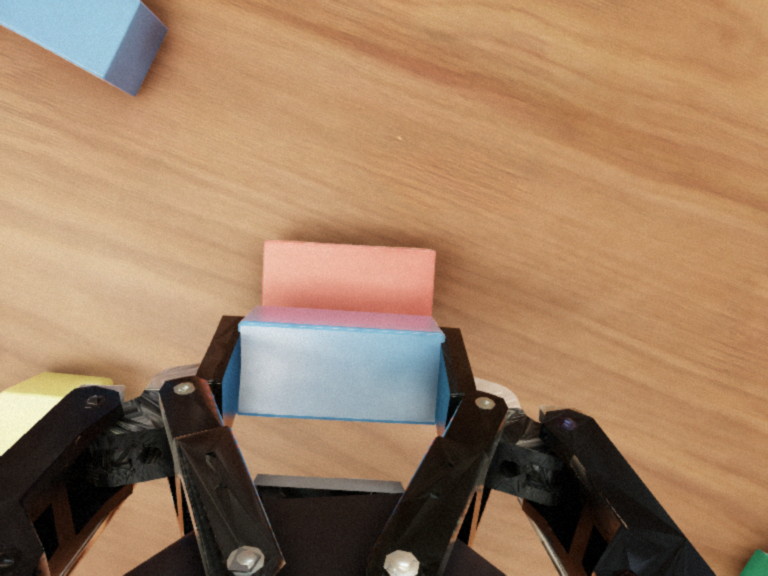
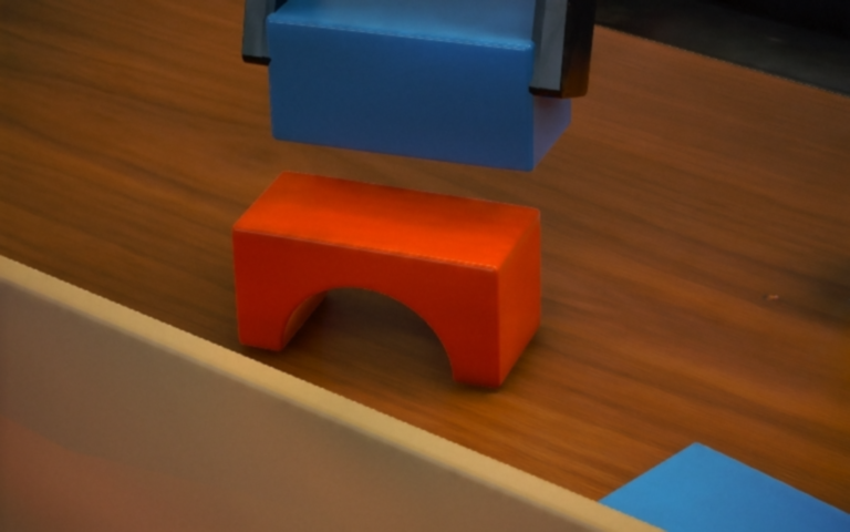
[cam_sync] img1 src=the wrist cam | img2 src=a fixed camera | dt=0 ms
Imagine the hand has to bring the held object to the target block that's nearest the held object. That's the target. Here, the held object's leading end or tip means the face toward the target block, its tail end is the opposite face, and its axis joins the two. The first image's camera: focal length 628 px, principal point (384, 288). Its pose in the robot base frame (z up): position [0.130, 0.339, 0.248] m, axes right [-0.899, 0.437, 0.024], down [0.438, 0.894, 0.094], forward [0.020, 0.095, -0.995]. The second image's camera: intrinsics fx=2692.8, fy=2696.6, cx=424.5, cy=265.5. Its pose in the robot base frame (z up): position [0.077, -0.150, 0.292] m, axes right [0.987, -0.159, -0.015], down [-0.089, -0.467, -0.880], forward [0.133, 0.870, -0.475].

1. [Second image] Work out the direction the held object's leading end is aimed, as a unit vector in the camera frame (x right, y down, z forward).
[0.03, 0.90, 0.44]

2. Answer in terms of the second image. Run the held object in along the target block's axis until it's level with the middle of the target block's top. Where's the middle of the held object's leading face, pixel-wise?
(422, 175)

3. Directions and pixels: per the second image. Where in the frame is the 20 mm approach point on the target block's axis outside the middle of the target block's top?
(384, 131)

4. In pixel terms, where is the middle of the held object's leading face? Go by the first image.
(342, 351)

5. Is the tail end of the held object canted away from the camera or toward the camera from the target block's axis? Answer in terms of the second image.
Away

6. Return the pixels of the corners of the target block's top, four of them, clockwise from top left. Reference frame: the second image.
(282, 168), (542, 206), (499, 268), (230, 226)

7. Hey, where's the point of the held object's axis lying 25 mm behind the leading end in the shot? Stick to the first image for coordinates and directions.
(340, 370)

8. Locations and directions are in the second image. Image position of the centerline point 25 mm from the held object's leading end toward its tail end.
(418, 24)

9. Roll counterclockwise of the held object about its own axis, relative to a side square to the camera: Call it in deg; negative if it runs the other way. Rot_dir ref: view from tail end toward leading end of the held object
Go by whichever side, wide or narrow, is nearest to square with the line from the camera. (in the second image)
-21

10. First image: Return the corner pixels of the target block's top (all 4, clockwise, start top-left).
(262, 240), (435, 249), (430, 332), (259, 324)

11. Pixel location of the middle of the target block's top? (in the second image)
(387, 216)

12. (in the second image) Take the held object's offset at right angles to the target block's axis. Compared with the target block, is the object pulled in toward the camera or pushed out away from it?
Pushed out

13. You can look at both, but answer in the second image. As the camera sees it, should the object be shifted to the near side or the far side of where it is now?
the near side

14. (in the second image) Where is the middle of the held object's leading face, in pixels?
(421, 132)

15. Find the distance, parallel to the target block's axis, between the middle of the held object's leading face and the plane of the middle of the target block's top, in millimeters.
10.3 mm

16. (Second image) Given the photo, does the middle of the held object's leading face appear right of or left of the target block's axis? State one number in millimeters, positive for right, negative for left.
7.8

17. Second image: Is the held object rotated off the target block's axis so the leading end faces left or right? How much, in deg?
Right, 1 degree

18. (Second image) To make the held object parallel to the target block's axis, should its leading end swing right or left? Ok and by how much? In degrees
Left, 1 degree

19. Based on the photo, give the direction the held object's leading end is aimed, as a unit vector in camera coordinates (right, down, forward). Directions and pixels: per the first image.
[-0.05, -0.12, 0.99]

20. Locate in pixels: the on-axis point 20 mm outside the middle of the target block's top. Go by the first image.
(345, 292)

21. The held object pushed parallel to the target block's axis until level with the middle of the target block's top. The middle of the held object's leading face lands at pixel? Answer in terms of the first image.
(343, 345)

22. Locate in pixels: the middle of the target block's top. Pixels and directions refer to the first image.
(347, 286)

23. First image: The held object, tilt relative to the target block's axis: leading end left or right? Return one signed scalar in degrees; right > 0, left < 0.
-1

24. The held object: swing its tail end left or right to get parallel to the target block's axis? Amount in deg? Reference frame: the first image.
Left, 1 degree

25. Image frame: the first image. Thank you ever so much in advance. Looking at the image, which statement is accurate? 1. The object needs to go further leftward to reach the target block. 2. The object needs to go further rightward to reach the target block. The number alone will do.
2

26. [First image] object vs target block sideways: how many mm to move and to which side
1.6 mm, right
